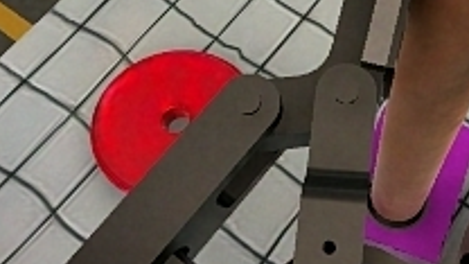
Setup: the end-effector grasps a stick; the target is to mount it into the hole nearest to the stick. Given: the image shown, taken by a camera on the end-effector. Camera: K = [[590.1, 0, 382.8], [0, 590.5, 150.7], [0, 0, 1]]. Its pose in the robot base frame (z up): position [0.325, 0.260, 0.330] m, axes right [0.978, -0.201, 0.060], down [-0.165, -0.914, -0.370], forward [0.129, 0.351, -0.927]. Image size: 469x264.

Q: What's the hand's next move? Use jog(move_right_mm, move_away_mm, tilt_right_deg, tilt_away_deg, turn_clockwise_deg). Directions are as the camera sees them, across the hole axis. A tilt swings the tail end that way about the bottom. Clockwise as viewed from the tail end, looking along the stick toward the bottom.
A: jog(0.0, -0.4, -1, 0, 0)
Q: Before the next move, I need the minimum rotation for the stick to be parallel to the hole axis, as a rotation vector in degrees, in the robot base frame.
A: [-1, 0, 0]
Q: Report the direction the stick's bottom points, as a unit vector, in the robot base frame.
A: [-0.01, 0.01, -1.00]
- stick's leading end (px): [397, 195]
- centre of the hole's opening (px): [396, 198]
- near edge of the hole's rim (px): [388, 226]
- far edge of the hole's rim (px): [404, 171]
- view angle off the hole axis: 18°
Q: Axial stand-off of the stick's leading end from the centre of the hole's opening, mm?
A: Unclear from this far: about 0 to 15 mm. A closer look would settle it.
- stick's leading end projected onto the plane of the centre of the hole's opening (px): [396, 197]
